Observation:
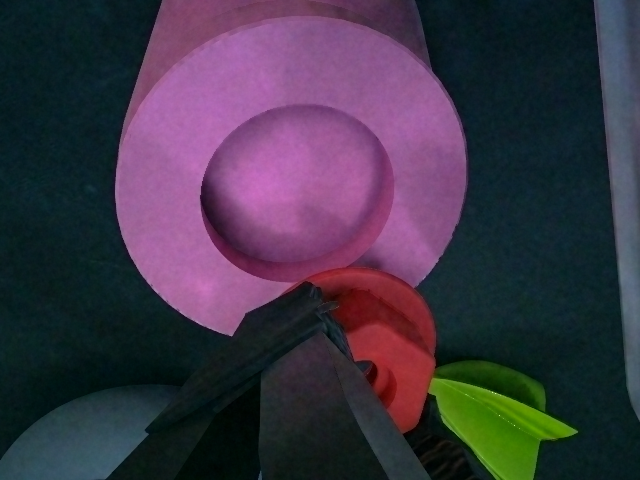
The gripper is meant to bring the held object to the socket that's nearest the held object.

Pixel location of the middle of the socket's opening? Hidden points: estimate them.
(299, 198)
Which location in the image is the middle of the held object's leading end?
(342, 350)
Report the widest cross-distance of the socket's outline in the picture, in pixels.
196 px
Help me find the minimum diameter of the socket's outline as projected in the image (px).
175 px
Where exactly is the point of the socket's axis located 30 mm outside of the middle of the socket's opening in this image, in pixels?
(332, 285)
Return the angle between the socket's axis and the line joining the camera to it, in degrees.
27°
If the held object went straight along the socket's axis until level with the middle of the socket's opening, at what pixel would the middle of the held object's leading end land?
(326, 305)
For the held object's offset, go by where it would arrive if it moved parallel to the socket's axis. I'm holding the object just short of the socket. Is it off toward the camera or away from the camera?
It's off away from the camera.
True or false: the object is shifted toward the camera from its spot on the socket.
False
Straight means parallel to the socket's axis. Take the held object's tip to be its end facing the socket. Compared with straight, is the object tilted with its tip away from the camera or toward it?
It's tilted with its tip away from the camera.
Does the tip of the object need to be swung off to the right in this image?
Yes.
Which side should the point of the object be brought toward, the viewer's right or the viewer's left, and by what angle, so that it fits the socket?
The viewer's right, 2°
